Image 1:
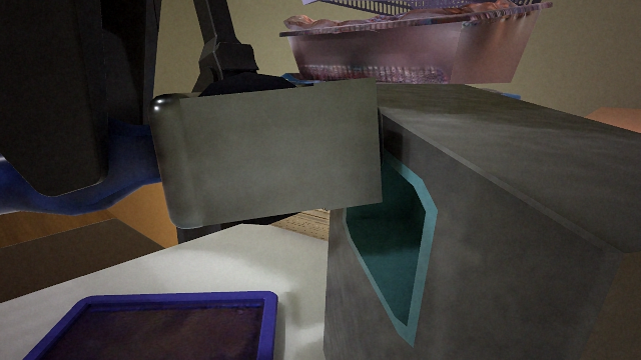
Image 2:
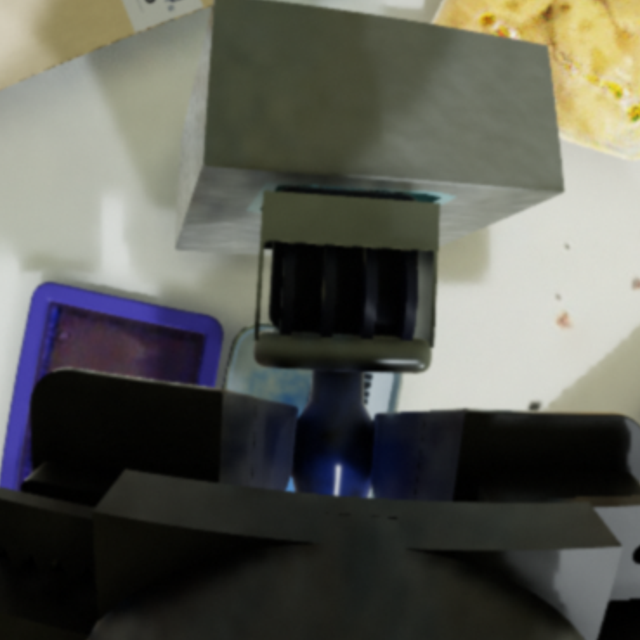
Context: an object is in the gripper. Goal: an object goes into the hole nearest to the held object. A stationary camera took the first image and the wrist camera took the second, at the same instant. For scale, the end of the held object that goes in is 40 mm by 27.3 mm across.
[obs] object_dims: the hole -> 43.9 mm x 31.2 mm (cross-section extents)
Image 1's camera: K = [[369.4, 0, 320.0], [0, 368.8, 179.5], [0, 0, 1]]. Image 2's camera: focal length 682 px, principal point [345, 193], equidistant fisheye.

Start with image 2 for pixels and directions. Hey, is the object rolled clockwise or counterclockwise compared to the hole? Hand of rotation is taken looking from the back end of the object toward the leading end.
Counterclockwise
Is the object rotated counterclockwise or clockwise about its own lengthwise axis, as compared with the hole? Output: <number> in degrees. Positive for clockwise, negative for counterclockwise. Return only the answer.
-9.8
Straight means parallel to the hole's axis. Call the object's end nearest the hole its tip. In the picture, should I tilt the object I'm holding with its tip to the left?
Yes
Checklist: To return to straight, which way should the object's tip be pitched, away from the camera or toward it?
The tip should be pitched 4.8° away from the camera.
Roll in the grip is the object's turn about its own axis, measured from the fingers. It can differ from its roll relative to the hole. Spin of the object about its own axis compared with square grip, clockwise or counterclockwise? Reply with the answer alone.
Clockwise
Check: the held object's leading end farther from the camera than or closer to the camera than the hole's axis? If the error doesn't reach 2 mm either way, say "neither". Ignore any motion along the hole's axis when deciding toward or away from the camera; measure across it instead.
Closer
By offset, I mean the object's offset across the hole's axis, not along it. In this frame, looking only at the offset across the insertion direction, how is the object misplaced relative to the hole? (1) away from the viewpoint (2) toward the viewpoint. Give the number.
2
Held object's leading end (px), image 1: [363, 129]
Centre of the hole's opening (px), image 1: [374, 217]
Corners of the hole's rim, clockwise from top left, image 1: [352, 130], [428, 199], [405, 335], [345, 227]
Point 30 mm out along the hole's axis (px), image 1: [248, 228]
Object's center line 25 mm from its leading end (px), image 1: [256, 141]
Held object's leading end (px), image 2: [347, 192]
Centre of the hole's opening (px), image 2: [347, 204]
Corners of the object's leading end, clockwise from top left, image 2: [281, 182], [419, 192], [406, 201], [279, 192]
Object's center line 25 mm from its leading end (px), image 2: [342, 296]
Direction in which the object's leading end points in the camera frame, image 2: [0.05, -0.98, 0.17]
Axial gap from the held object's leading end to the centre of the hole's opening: 2.4 mm
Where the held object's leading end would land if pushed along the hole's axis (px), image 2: [347, 182]
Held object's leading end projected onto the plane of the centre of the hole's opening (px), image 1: [372, 129]
